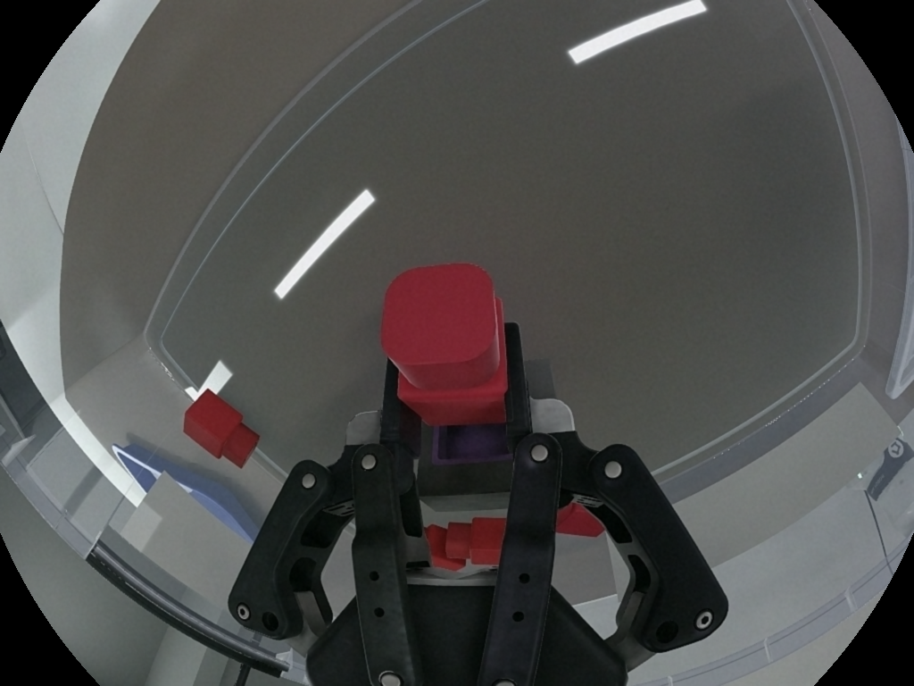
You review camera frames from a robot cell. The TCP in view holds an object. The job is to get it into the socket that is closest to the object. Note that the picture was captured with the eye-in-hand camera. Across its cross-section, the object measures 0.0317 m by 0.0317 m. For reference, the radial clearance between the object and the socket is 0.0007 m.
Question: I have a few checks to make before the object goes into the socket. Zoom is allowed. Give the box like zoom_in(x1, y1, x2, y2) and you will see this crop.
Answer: zoom_in(340, 210, 710, 580)
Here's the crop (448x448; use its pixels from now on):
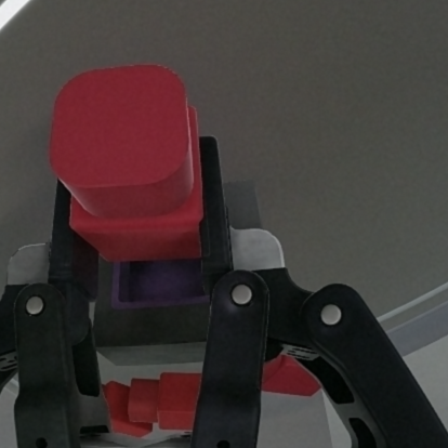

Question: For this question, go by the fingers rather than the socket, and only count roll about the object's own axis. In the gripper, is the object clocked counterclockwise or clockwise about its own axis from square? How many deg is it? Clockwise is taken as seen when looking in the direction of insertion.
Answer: clockwise, 1.6 degrees

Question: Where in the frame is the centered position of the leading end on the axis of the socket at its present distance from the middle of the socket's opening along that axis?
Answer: [164, 239]

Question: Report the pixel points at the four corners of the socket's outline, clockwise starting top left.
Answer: [122, 215], [216, 203], [224, 293], [118, 302]

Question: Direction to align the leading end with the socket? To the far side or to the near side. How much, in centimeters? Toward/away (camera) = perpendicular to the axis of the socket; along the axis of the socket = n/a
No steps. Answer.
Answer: near side, 1.10 cm

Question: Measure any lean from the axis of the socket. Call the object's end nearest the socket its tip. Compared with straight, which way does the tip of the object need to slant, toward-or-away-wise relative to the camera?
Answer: Toward the camera

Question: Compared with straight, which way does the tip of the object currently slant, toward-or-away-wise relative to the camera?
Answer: Away from the camera

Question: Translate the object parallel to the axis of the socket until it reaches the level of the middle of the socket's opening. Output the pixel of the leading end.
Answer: [159, 225]

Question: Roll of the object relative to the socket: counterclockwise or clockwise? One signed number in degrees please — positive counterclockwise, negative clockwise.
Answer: -1.5

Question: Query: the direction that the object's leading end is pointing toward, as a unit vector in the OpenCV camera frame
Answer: [0.16, 0.43, 0.89]

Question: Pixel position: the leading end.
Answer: [154, 212]

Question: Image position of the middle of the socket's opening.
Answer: [169, 251]

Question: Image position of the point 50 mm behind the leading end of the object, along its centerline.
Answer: [124, 138]

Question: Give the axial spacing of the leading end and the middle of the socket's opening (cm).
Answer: 0.83 cm
